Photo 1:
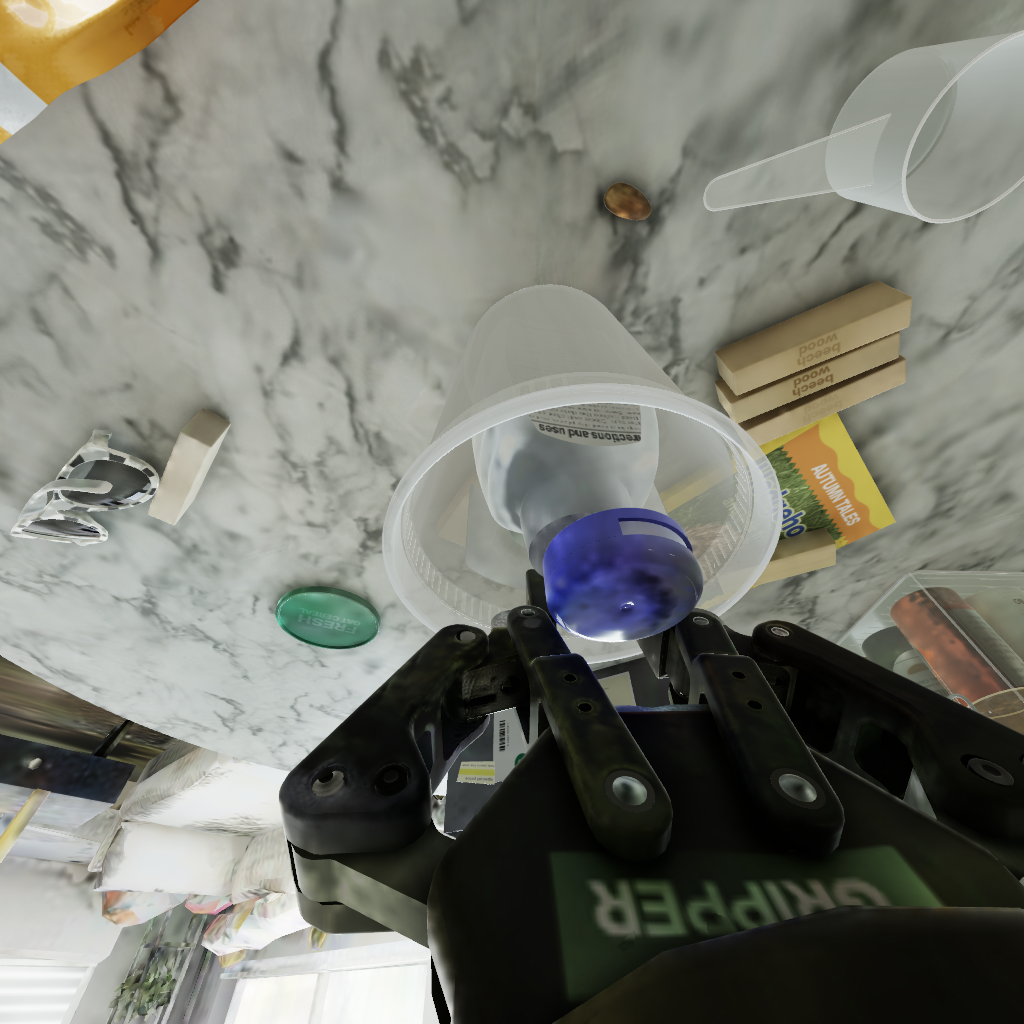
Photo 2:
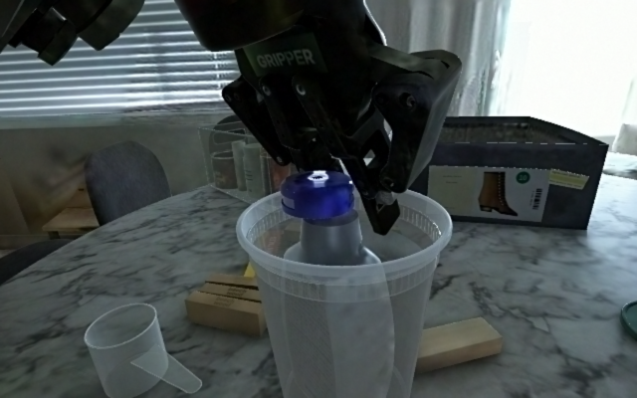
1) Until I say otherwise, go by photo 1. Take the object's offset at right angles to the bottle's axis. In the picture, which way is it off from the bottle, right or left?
right
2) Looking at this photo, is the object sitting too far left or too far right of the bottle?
It's sitting too far right.
